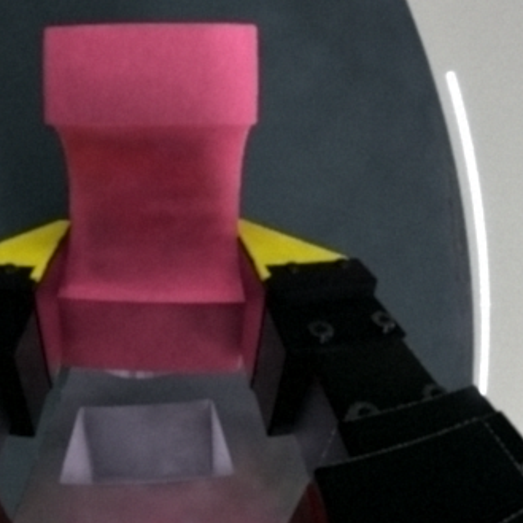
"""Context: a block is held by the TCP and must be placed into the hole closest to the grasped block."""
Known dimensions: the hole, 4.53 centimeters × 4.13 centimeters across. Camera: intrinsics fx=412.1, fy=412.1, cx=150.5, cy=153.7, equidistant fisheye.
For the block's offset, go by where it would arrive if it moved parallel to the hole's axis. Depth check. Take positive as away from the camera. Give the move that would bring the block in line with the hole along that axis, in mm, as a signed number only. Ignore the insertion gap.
-2.6

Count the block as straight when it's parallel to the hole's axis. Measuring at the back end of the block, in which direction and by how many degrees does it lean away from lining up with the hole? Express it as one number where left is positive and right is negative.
-4°

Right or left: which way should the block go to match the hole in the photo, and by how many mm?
Left, 5.0 mm

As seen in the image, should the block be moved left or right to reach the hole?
Left

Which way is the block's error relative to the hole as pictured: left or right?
Right

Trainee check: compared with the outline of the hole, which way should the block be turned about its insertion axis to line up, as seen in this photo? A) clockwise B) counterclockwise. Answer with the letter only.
B

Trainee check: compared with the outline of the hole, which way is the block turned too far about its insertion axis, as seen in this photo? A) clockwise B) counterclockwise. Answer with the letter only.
A

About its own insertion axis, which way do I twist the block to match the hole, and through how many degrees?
Counterclockwise, through 4 degrees.

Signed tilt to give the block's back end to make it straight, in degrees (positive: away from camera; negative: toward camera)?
+11°

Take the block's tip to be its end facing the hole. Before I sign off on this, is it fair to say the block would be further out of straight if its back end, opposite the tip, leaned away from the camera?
No

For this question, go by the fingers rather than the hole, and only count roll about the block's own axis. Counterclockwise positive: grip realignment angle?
+3°

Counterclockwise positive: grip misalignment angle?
-3°
